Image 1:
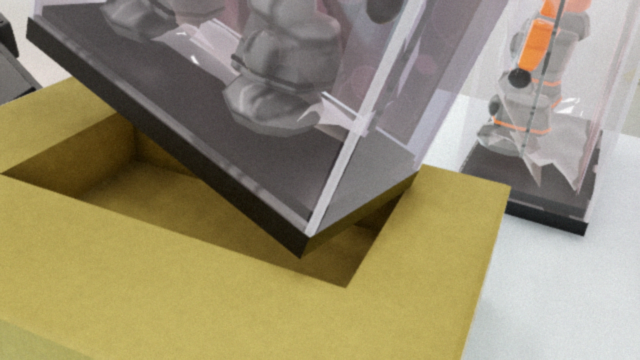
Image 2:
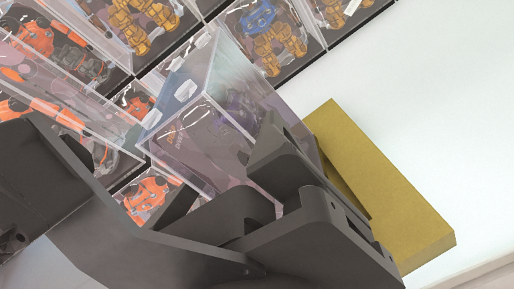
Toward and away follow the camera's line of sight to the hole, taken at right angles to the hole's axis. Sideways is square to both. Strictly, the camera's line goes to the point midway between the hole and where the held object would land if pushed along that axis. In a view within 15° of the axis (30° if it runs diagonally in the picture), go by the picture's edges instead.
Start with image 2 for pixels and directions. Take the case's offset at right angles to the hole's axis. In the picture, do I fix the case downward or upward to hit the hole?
Fix it upward in the picture.
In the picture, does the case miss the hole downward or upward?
It misses downward in the picture.
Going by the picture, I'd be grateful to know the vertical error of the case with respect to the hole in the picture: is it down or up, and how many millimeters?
Down, 6 mm
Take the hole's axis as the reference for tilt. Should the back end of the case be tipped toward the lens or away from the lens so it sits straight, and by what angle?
Toward the lens, 16°
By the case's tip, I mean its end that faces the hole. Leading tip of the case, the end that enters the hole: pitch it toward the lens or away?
Away
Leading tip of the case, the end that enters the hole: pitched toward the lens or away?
Toward the lens
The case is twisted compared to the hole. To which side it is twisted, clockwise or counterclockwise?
Clockwise
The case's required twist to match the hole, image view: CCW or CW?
CCW
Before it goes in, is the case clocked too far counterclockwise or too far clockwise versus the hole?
clockwise
